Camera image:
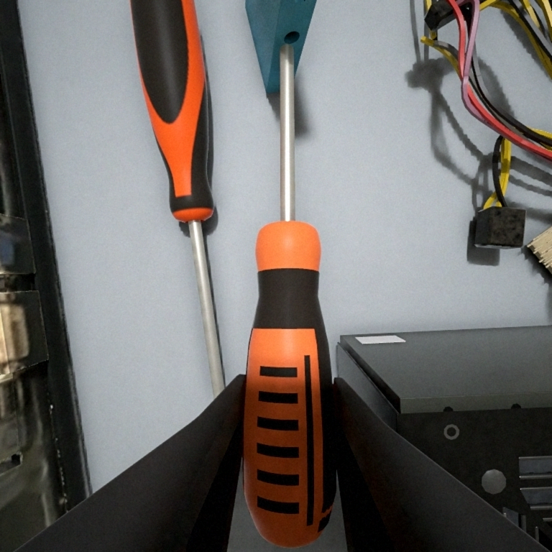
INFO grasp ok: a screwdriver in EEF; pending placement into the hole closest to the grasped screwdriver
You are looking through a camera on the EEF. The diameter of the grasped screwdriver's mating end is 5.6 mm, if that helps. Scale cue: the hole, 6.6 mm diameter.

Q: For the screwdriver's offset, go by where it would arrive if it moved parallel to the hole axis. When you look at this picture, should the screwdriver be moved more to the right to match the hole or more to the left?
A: right
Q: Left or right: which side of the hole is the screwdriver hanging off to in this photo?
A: left
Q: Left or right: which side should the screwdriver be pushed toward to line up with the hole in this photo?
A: right
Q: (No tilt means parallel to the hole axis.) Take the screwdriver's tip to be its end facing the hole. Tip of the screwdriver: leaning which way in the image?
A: Right
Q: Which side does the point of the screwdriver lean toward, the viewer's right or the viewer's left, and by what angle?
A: The viewer's right, 11°
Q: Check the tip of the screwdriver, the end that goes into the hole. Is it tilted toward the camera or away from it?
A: Away from it
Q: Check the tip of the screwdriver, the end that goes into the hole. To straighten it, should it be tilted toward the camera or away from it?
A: Toward the camera
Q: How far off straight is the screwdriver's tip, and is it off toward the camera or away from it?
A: 11°, away from the camera
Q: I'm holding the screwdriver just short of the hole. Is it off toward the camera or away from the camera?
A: It's off away from the camera.
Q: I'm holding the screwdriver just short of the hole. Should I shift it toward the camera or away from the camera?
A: I should shift it toward the camera.
